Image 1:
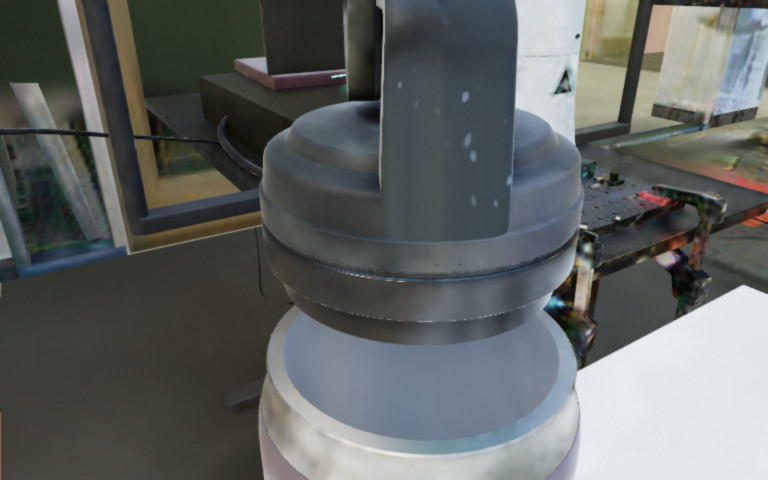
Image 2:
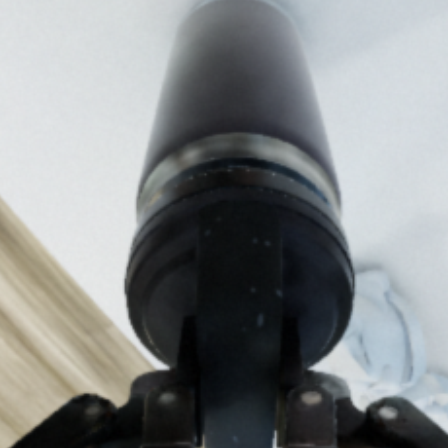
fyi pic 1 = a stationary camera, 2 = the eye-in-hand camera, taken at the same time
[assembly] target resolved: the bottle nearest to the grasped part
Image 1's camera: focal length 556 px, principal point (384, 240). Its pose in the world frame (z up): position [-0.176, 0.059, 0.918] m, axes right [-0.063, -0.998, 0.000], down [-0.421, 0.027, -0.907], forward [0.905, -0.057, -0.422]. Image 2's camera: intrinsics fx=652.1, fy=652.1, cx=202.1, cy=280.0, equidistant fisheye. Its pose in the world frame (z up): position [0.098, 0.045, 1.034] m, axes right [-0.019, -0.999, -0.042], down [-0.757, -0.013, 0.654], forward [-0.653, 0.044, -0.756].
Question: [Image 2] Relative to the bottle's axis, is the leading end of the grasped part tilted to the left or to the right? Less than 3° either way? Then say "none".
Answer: none

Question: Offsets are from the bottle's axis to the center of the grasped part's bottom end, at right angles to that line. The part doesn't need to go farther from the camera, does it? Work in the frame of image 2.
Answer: Yes, it does.

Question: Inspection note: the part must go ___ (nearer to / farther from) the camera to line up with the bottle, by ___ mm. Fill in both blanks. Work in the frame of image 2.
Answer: Farther from, 10 mm

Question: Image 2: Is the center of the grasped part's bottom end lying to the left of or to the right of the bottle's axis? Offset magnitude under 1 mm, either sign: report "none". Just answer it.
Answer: none
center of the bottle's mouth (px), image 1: (419, 339)
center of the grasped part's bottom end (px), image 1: (416, 266)
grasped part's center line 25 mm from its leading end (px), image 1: (419, 176)
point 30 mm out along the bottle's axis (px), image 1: (422, 234)
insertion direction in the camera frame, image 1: [0.00, 0.91, 0.42]
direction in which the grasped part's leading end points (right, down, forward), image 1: [0.00, 0.91, 0.42]
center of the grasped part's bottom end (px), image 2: (239, 249)
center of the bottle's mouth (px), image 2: (239, 243)
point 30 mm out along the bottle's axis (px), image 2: (239, 295)
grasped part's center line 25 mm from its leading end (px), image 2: (239, 296)
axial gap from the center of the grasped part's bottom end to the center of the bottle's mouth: 16 mm
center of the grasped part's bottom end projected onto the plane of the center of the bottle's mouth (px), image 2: (239, 223)
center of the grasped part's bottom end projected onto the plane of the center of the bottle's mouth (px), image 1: (415, 318)
